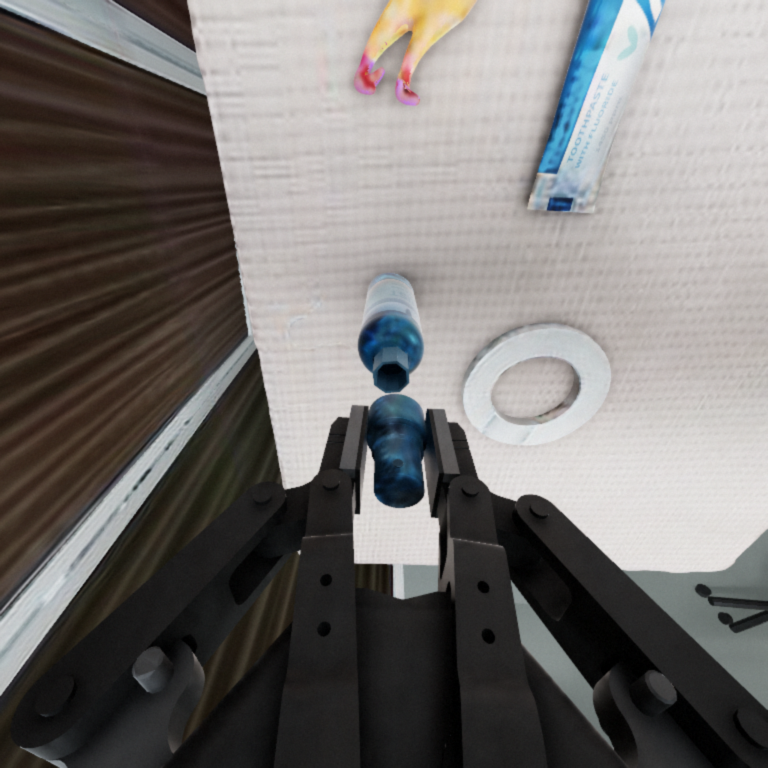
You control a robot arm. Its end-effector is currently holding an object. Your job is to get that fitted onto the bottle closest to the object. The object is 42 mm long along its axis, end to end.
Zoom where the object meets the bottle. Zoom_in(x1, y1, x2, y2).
zoom_in(300, 330, 520, 550)
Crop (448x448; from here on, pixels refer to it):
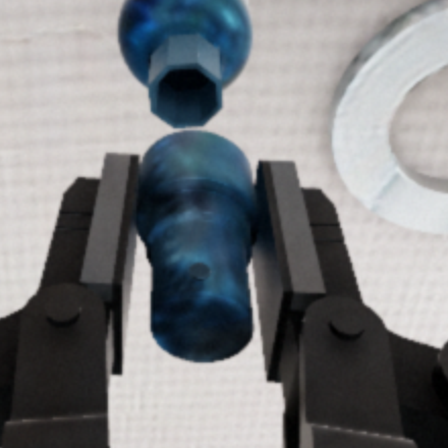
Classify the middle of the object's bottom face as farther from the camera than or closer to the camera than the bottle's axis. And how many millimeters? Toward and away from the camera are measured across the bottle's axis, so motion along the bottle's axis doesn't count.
Farther, 5 mm
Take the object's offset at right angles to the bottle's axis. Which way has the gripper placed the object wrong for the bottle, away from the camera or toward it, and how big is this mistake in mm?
Away from the camera, 5 mm.
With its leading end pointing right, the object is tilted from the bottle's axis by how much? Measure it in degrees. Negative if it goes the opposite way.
1
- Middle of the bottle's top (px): (185, 97)
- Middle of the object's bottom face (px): (195, 174)
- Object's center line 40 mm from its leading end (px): (195, 321)
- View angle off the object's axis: 38 deg
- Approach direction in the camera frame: [0.02, -0.52, 0.85]
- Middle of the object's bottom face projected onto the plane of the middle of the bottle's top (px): (194, 115)
